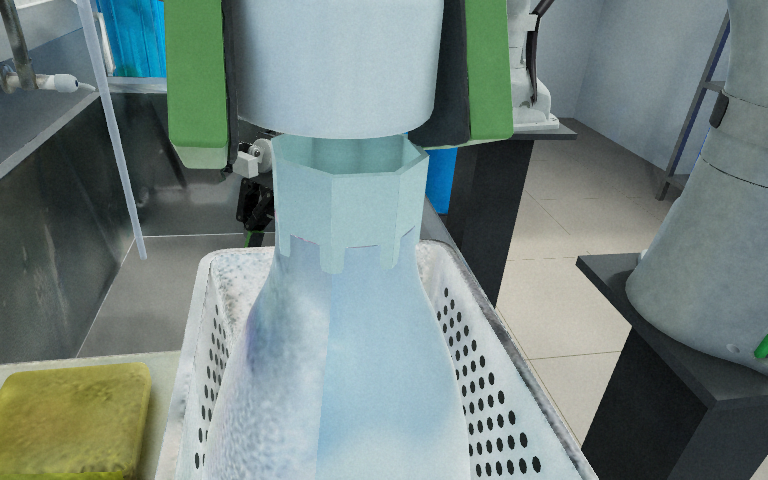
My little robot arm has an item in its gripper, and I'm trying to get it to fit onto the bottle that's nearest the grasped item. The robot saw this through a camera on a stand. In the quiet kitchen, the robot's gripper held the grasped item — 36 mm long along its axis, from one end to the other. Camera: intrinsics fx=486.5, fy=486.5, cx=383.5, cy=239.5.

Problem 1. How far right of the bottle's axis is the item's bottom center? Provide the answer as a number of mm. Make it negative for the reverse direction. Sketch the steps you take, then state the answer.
Bottom at (332, 109), bottle at (349, 146)
Gap along the axis ≈ 6.8 mm
Pushed straight on, it lands at (332, 146)
Its miss has a component of 17.0 px left
Scale that way ≈ 5.5 px/mm
Offset = 17.0 / 5.5 = 3.1 mm
So: -3.1
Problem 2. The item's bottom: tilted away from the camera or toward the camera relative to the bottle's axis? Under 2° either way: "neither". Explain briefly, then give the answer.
If it were straight, the item would be seen about 74° from end-on
It's seen about 74° from end-on
Its top leans 74 - 74 = 0°
So: neither
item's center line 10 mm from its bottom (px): (333, 49)
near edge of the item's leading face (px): (329, 143)
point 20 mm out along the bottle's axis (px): (352, 28)
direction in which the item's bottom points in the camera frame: [-0.07, 0.86, 0.51]
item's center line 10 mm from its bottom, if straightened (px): (333, 49)
